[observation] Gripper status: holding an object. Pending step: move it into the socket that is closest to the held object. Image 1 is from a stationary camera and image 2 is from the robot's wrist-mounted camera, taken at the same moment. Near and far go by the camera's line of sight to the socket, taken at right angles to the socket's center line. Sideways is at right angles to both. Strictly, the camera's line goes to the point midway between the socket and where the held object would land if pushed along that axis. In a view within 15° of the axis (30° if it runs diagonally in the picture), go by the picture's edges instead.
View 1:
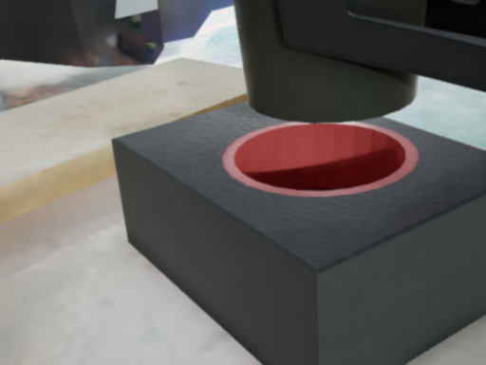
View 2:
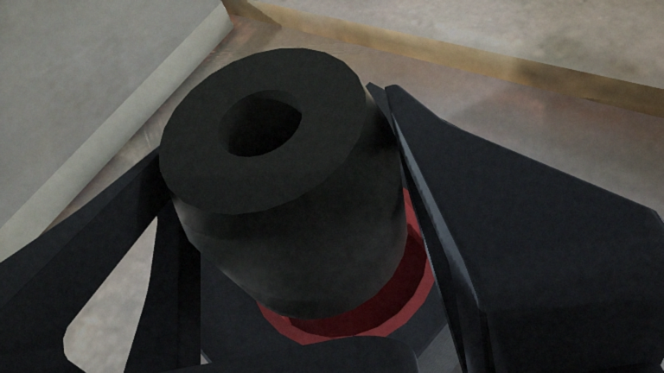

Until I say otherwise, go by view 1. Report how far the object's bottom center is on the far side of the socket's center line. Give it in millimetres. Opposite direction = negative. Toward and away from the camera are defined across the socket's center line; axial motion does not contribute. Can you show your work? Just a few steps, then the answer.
View 1: bottom at (330,94), socket at (318,153)
View 2: bottom at (319,234), socket at (341,253)
Let g be the gap along the axis, d the offset away from view 1's camera, and s the offset to the right in view 1
s ≈ 3.8 mm
In view 1 it looks 16.7 mm out along the axis: 0.92 g + 0.39 d = 16.7
In view 2 it looks -3.0 mm across the axis (right is positive): 0.94 d - 0.33 s = -3.0
Solving: g = 18.9 mm, d = -1.9 mm
Answer: -1.9
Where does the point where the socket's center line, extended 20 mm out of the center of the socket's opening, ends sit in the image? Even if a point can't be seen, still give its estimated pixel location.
(317,89)
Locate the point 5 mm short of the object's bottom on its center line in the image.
(330,77)
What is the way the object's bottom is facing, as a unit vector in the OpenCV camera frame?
[0.08, 0.90, 0.42]
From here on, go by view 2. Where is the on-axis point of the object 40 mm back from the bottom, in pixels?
(269,140)
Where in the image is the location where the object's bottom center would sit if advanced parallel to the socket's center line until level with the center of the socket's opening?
(335,265)
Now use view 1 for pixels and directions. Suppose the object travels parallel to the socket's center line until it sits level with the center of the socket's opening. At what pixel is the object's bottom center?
(331,155)
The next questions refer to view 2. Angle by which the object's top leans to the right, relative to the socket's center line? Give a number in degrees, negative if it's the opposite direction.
1
